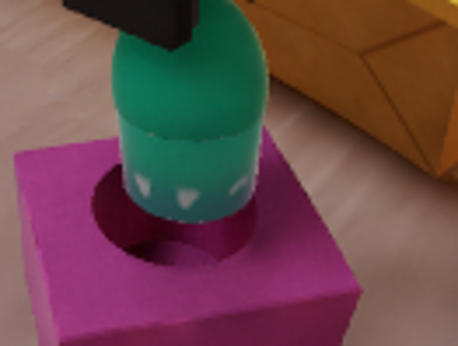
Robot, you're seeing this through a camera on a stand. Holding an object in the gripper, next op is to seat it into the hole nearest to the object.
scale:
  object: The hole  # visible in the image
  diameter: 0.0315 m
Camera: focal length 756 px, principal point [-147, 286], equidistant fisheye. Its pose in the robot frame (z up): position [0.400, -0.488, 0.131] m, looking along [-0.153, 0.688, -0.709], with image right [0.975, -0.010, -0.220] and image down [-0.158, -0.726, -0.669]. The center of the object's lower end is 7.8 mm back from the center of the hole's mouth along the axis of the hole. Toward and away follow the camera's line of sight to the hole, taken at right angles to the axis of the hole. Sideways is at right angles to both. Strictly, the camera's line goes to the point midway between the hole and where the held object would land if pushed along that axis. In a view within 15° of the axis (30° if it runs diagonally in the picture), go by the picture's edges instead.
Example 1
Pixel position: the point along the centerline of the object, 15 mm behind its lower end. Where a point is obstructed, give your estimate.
[189, 108]
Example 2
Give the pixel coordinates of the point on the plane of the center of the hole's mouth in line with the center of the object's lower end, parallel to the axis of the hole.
[186, 215]
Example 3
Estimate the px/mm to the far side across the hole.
3.6
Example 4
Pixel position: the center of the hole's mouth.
[175, 205]
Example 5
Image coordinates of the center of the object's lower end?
[189, 182]
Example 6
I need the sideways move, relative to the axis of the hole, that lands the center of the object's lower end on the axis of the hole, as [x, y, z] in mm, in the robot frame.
[-1.2, 3.0, 0.0]
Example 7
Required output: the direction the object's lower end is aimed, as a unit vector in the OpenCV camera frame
[0.26, 0.71, 0.66]
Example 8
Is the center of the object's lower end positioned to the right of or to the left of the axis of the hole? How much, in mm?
2.2 mm right
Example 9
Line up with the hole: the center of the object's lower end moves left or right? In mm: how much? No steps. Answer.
2.2 mm left
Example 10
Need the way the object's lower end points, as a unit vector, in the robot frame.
[0.04, -0.06, -1.00]
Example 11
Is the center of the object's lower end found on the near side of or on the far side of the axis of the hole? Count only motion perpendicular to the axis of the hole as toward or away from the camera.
near side
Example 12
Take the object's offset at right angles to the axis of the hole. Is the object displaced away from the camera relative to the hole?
No
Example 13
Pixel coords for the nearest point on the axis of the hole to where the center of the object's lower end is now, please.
[177, 172]
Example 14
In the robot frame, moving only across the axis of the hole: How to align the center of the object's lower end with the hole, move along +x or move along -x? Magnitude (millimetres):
1.2 mm -x
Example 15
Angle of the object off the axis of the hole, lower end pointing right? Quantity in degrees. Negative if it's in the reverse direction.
3.6
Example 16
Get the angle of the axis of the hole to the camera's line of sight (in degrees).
48.5
